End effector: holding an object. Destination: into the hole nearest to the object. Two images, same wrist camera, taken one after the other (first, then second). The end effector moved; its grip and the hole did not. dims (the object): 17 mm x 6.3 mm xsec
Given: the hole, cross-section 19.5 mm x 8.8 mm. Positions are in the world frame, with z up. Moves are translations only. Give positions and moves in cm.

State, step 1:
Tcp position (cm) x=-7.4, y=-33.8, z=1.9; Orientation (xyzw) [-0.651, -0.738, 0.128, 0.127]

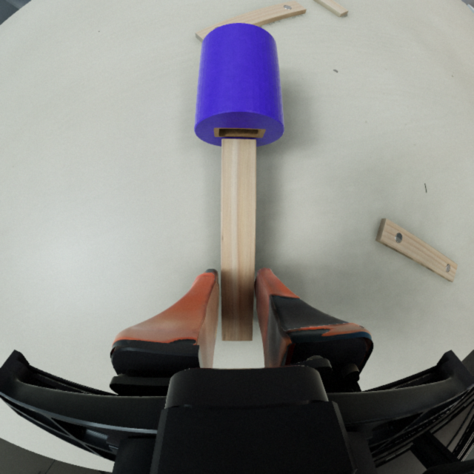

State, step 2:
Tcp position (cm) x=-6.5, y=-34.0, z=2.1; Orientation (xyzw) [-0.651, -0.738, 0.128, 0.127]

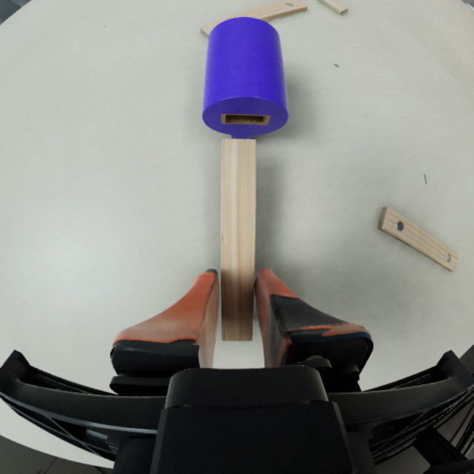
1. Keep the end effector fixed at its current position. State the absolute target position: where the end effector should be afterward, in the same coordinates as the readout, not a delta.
x=-6.5, y=-34.0, z=2.1
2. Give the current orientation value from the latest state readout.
[-0.651, -0.738, 0.128, 0.127]
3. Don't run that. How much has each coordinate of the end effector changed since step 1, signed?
x=0.9, y=-0.2, z=0.2
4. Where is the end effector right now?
x=-6.5, y=-34.0, z=2.1
